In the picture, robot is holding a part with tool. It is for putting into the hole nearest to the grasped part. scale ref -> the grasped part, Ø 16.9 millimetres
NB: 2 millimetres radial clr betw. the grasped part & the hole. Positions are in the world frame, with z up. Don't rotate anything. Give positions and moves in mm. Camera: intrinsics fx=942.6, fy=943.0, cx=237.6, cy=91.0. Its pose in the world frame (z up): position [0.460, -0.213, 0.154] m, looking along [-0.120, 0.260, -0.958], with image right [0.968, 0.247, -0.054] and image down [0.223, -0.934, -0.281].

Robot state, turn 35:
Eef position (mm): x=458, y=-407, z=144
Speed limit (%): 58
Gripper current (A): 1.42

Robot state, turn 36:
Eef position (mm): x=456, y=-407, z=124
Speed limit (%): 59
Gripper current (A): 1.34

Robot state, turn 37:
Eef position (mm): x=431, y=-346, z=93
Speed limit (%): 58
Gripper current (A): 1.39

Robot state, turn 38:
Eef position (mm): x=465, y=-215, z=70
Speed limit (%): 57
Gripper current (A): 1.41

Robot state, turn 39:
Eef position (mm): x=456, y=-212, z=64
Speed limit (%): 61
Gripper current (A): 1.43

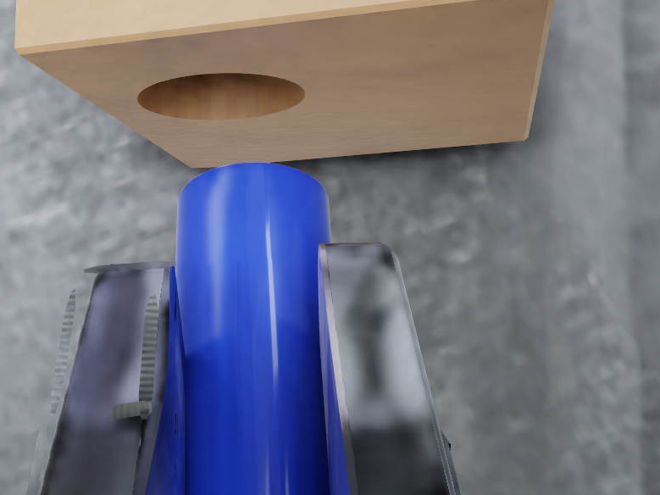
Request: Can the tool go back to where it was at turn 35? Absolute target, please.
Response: x=458, y=-407, z=144
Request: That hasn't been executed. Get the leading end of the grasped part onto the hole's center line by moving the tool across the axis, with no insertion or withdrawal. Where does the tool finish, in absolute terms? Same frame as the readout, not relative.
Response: x=452, y=-213, z=56
